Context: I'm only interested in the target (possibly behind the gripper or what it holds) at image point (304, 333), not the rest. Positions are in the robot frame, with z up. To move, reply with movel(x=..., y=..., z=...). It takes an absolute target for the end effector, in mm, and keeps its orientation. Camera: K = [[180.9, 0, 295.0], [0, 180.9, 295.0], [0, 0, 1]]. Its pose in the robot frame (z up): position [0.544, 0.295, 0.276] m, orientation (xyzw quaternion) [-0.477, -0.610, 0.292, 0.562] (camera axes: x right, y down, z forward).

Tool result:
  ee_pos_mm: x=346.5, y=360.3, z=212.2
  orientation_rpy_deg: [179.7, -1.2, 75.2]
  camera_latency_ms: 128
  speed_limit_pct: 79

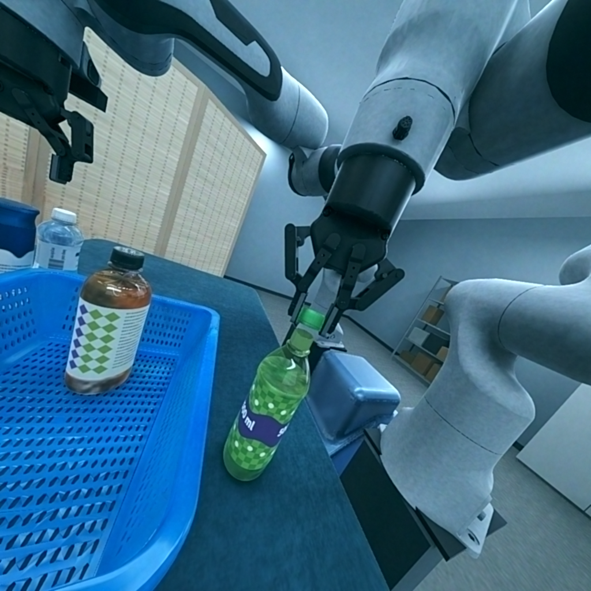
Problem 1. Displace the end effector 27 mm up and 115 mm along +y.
movel(x=346.5, y=475.3, z=239.2)
